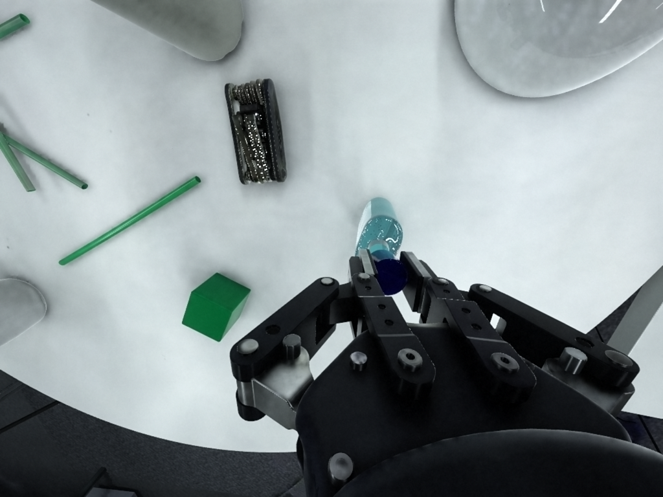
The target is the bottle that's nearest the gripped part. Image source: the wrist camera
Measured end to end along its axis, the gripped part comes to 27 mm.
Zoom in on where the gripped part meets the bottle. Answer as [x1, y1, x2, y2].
[320, 190, 420, 290]
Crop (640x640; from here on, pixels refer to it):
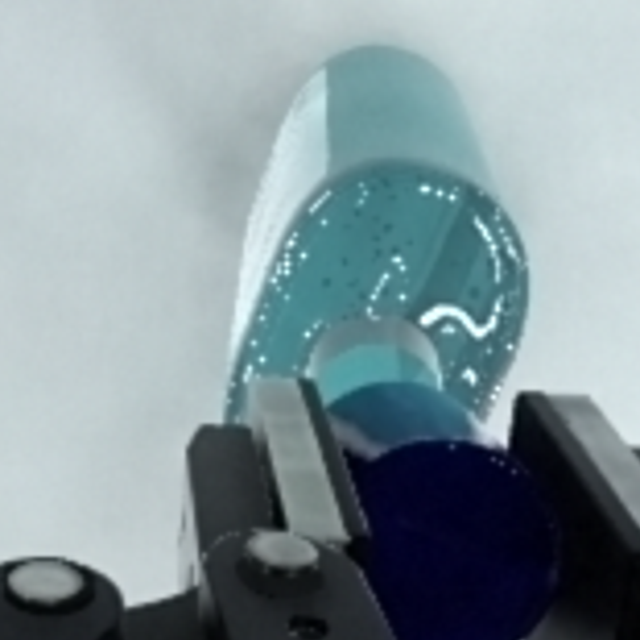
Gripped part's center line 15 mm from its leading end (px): (416, 522)
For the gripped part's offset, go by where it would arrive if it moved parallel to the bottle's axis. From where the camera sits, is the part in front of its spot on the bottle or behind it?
behind
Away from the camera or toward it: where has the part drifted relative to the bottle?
Away from it
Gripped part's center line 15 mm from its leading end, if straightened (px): (397, 541)
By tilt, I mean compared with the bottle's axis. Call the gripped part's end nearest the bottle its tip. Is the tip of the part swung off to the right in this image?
No.
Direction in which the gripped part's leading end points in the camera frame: [0.03, -0.22, 0.98]
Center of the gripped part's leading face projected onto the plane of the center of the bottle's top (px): (386, 426)
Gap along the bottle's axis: 15.5 mm
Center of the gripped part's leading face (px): (391, 480)
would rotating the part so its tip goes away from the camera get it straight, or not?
no
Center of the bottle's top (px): (371, 376)
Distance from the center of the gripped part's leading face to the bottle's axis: 6.4 mm
